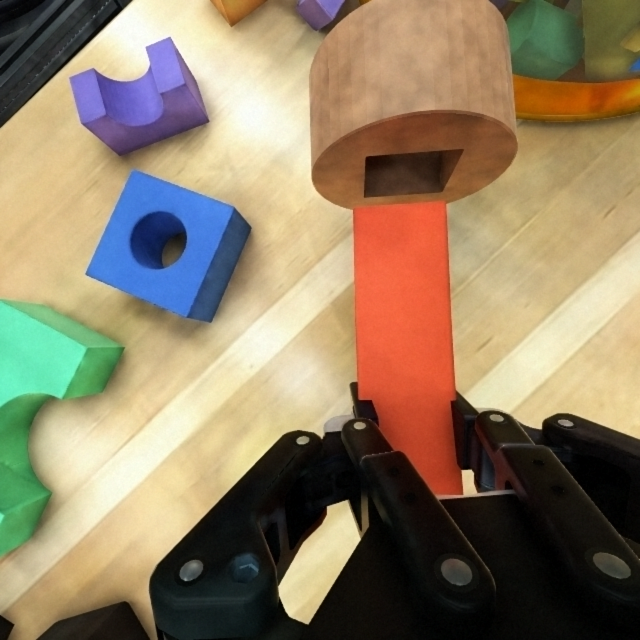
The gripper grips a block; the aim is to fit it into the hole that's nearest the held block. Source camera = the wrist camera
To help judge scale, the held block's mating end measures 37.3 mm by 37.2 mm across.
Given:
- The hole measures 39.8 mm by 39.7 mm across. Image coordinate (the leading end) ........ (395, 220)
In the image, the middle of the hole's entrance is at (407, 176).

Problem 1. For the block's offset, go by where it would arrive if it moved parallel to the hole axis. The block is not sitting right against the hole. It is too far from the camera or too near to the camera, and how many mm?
Too near to the camera, by 3.6 mm.
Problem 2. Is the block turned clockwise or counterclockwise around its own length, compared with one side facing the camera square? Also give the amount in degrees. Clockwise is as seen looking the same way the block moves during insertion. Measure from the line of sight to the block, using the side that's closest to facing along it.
6 degrees clockwise
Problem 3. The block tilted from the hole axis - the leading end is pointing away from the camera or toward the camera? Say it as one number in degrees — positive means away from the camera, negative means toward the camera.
0
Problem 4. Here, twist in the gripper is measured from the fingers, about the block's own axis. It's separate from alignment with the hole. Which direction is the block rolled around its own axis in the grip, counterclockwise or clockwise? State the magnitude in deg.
7 degrees counterclockwise
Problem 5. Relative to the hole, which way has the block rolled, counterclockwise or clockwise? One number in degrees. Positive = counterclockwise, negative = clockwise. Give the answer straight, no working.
1
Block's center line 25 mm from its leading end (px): (397, 274)
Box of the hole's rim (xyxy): [363, 148, 465, 197]
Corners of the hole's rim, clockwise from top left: (365, 156), (465, 148), (442, 192), (363, 197)
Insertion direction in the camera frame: [-0.03, -1.00, 0.09]
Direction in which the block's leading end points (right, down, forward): [-0.02, -1.00, 0.09]
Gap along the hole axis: 21.4 mm
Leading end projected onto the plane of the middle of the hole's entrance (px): (393, 174)
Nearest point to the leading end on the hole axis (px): (410, 221)
